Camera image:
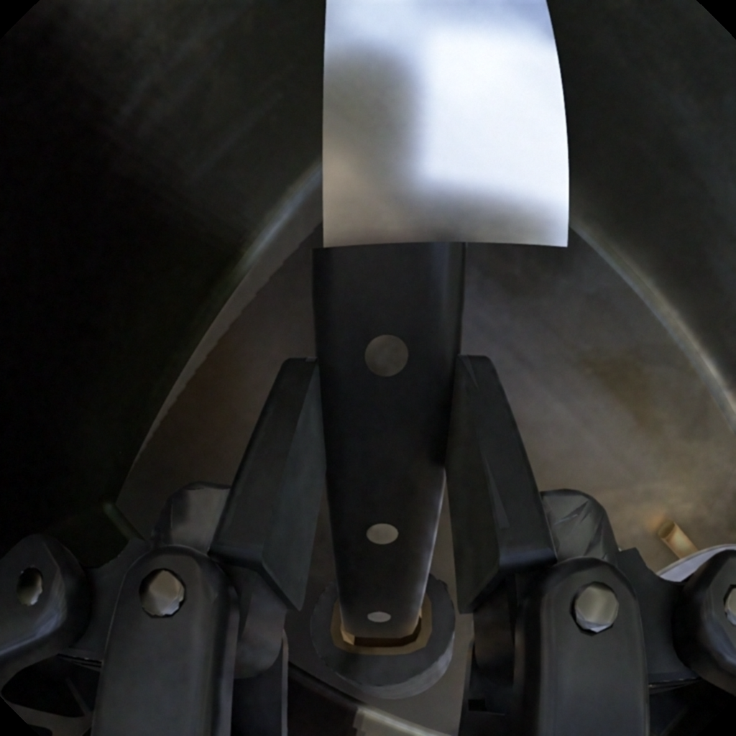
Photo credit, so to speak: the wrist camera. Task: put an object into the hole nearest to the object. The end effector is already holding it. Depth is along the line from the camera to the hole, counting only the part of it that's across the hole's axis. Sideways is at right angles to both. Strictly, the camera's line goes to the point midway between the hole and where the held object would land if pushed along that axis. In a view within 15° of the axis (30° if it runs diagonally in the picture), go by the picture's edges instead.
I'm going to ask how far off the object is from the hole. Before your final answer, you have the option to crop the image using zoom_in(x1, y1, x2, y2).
zoom_in(220, 460, 470, 710)
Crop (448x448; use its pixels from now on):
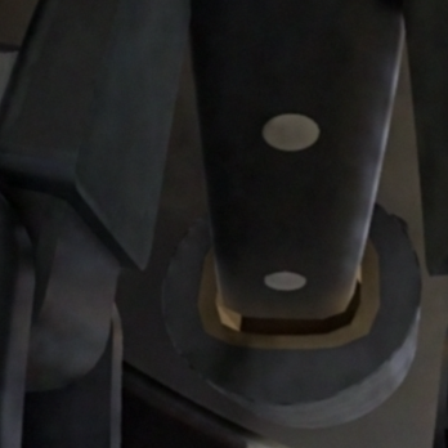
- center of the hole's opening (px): [288, 284]
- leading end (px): [286, 276]
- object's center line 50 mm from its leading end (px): [289, 117]
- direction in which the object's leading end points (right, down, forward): [0.02, 0.93, 0.35]
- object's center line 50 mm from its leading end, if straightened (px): [232, 151]
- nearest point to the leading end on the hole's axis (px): [285, 277]
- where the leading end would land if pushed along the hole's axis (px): [289, 283]
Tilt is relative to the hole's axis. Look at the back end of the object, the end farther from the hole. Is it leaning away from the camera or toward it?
Away
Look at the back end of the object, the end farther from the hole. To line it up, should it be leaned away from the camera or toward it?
Toward it
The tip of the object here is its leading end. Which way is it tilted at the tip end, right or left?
left
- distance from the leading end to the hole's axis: 0.4 mm
